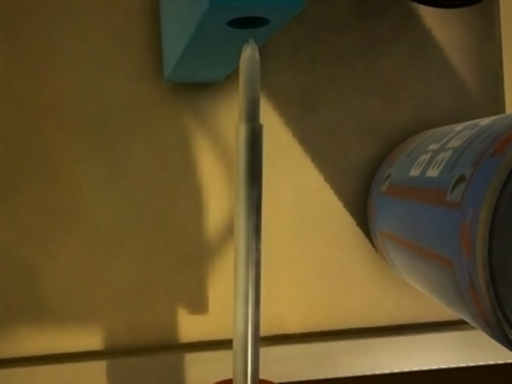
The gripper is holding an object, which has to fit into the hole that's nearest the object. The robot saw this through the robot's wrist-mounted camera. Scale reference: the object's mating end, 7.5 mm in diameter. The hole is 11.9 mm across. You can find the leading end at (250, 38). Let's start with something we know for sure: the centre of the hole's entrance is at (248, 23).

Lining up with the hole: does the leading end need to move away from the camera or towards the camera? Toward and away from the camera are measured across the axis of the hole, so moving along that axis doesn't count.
away
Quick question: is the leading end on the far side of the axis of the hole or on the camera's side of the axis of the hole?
camera's side
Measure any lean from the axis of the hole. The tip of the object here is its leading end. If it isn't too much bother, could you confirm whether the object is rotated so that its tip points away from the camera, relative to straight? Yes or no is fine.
No
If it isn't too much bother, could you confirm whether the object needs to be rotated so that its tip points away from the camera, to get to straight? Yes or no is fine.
Yes
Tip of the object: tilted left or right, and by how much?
Right by 4°
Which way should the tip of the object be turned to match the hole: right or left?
Left
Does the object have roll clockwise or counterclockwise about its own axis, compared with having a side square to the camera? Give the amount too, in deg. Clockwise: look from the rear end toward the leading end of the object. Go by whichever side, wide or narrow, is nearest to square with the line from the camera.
16° clockwise
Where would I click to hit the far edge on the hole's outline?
(248, 29)
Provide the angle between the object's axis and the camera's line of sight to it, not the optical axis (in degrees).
80
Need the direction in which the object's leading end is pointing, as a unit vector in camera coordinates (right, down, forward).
[0.01, -0.99, -0.11]
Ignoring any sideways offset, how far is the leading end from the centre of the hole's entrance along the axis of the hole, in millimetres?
5.2 mm
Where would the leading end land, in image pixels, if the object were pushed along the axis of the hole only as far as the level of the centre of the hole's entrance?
(249, 18)
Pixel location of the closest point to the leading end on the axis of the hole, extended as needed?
(249, 42)
